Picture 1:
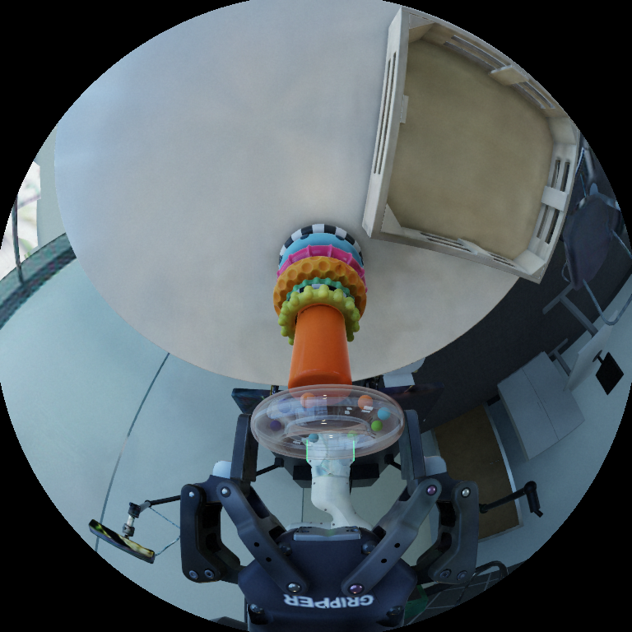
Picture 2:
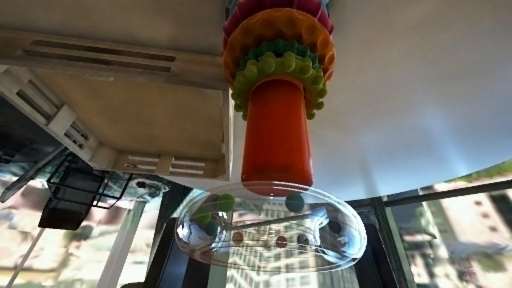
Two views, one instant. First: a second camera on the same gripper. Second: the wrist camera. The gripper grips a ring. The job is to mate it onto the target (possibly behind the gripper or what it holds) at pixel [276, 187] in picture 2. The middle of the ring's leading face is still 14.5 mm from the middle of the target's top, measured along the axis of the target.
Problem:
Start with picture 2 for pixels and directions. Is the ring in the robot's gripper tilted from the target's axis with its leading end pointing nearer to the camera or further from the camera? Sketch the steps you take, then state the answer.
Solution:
If it were straight, the ring would be seen about 75° from end-on
It's seen about 71° from end-on
Its tail end leans 75 - 71 = 4° nearer to the camera, so its leading end points further from the camera
Final answer: Further
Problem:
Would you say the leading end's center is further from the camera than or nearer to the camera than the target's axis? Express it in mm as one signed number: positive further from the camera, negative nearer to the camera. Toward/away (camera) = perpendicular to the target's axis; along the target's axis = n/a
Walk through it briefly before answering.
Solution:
Picture 2: leading end at (268, 213), target at (276, 187)
Picture 1: leading end at (327, 413), target at (319, 392)
Let g be the gap along the axis, d the offset away from picture 2's camera, and s the offset to the right in picture 2
s ≈ -4.6 mm
In picture 2 it looks 13.2 mm out along the axis: 0.93 g + 0.37 d + 0.01 s = 13.2
In picture 1 it looks 12.2 mm out along the axis: 0.84 g - 0.54 d + 0.04 s = 12.2
Solving: g = 14.4 mm, d = -0.5 mm
Final answer: -0.5
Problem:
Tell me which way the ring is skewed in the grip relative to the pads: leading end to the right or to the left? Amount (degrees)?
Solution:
0°
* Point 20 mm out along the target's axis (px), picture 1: (319, 421)
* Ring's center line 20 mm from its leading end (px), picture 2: (267, 258)
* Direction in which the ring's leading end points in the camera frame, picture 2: [0.06, -0.78, 0.62]
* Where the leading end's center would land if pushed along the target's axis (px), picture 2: (268, 186)
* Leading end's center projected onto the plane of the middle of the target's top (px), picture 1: (327, 392)
